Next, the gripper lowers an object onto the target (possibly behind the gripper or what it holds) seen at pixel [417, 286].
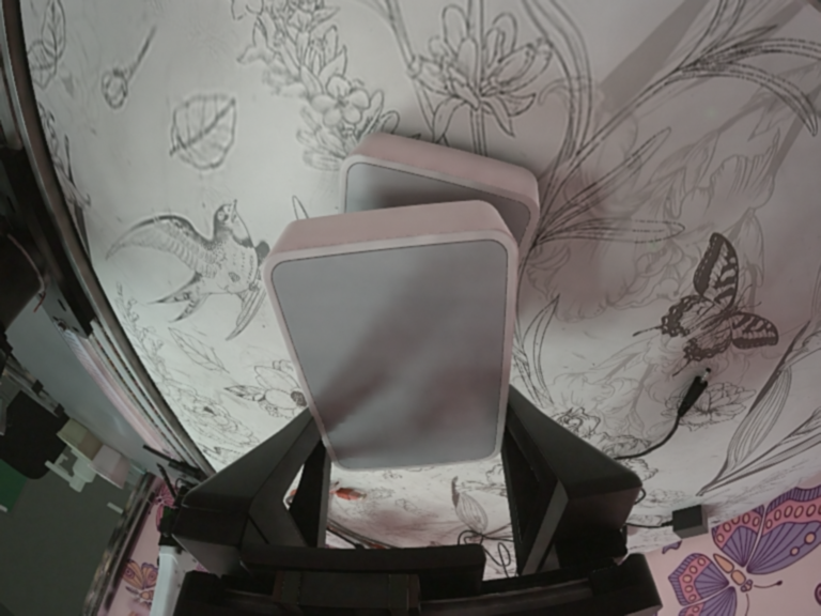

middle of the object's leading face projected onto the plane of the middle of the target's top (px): [417, 294]

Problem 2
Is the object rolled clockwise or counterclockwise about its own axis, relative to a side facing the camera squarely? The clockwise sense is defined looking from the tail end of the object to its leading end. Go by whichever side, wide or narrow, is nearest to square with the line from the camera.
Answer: counterclockwise
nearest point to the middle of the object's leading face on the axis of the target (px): [403, 331]
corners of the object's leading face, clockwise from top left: [276, 221], [499, 196], [491, 418], [341, 430]

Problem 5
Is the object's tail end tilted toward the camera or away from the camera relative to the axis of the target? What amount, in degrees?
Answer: toward, 14°
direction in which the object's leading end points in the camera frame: [-0.03, -0.57, 0.82]
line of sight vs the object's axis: 39°
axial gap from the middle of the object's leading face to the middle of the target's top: 23.5 mm

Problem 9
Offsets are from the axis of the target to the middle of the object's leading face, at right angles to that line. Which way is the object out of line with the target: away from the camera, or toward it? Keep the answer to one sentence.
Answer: It is out of line away from the camera.
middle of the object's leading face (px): [403, 339]
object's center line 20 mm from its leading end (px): [404, 379]
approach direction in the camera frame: [0.22, -0.70, 0.68]
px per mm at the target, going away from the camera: 1.9

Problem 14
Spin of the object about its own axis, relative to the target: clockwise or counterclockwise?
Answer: counterclockwise

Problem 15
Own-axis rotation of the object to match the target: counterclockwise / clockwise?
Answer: clockwise
